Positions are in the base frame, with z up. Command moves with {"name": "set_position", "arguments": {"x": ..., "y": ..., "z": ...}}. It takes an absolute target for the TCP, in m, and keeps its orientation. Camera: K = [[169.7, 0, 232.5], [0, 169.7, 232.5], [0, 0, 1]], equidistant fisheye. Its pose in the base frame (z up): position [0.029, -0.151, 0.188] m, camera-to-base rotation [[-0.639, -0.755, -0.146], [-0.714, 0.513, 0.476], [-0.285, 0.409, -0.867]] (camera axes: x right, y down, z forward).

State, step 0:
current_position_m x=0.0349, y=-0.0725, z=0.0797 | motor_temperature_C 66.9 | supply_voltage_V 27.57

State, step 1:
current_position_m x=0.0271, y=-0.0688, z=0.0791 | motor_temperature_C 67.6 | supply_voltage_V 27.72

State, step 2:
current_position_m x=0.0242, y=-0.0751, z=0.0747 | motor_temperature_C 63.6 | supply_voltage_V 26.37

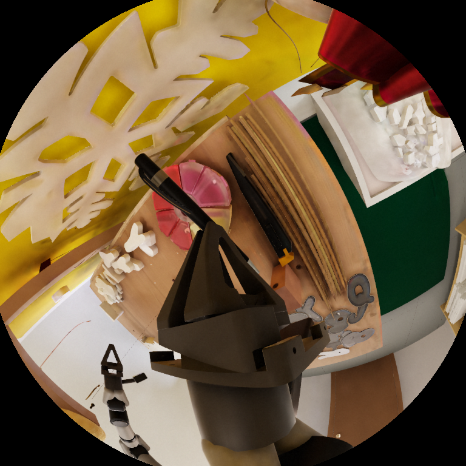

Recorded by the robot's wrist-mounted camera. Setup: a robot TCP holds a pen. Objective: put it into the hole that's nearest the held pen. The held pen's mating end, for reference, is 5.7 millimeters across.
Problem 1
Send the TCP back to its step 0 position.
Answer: {"name": "set_position", "arguments": {"x": 0.0349, "y": -0.0725, "z": 0.0797}}
